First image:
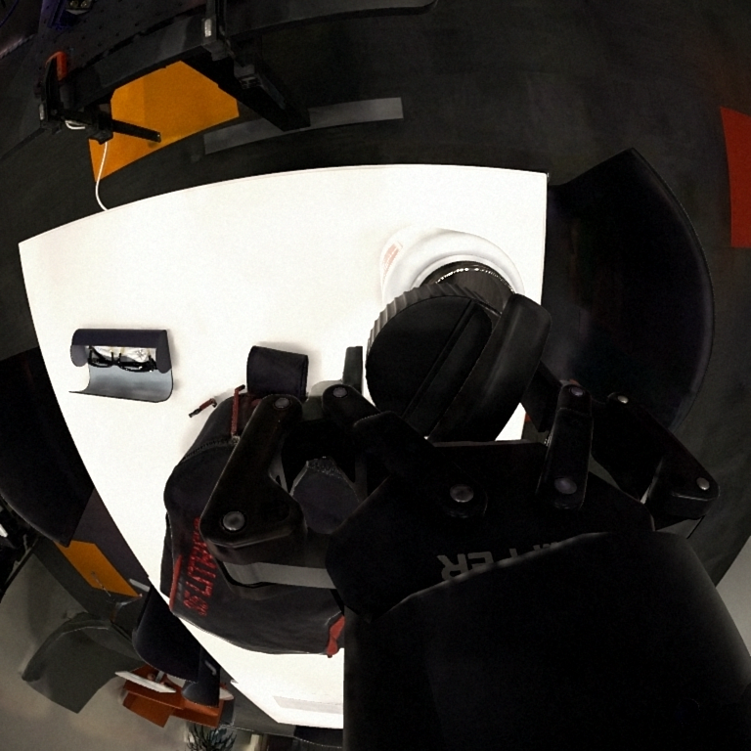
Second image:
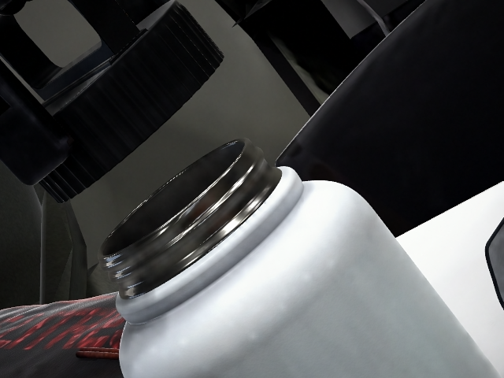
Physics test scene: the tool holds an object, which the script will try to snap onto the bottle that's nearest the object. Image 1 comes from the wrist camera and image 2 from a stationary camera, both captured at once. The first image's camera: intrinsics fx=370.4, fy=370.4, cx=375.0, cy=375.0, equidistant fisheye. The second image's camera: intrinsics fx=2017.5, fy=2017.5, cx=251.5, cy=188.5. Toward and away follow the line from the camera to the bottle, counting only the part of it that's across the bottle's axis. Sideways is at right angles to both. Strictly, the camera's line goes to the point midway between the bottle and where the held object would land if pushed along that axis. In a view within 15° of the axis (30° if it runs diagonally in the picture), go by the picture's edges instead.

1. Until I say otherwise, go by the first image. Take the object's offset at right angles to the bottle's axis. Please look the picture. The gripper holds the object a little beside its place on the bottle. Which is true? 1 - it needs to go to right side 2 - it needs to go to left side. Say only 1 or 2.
1

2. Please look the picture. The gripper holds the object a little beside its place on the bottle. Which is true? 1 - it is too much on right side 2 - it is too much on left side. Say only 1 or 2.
2

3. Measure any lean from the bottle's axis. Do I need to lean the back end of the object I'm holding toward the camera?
Yes.
